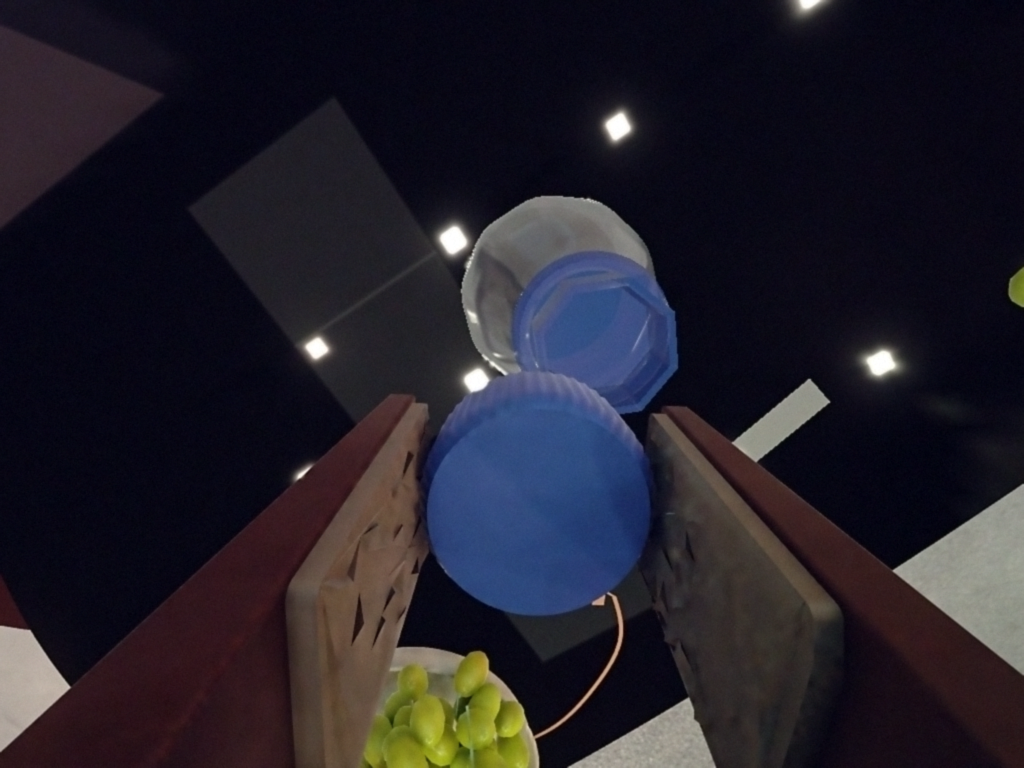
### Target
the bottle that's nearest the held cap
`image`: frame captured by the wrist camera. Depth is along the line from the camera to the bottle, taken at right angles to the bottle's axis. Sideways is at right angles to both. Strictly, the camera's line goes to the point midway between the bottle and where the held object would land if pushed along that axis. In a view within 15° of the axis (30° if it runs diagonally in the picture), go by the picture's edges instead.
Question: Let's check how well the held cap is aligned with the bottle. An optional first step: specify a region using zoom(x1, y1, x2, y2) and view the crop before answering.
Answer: zoom(300, 210, 780, 690)
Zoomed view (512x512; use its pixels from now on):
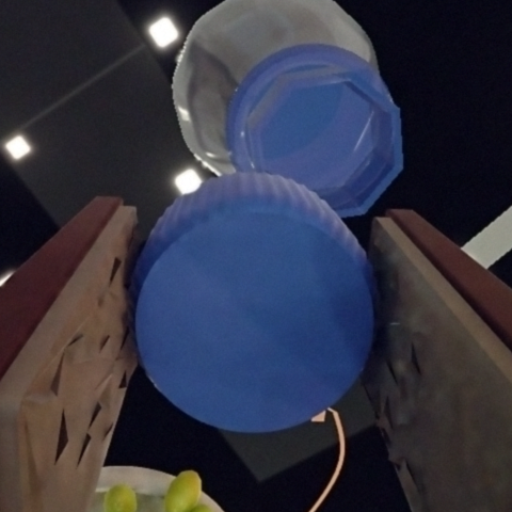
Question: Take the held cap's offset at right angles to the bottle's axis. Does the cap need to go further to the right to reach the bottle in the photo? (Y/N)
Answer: Y
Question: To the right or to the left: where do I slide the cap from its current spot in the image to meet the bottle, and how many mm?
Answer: To the right, 18.0 mm
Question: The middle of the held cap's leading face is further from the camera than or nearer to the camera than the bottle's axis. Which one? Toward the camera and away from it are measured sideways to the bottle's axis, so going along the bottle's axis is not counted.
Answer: further
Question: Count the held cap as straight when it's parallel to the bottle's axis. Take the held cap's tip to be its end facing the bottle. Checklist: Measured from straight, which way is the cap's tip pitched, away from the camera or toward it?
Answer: The tip is pitched 5° away from the camera.
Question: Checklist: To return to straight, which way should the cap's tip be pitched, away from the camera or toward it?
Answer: The tip should be pitched 5° toward the camera.
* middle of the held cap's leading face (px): [248, 274]
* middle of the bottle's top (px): [328, 150]
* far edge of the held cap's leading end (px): [286, 363]
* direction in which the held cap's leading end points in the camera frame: [0.00, -0.20, 0.98]
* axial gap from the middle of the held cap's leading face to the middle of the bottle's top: 11.9 mm
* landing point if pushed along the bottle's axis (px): [244, 242]
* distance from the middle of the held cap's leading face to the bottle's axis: 20.3 mm
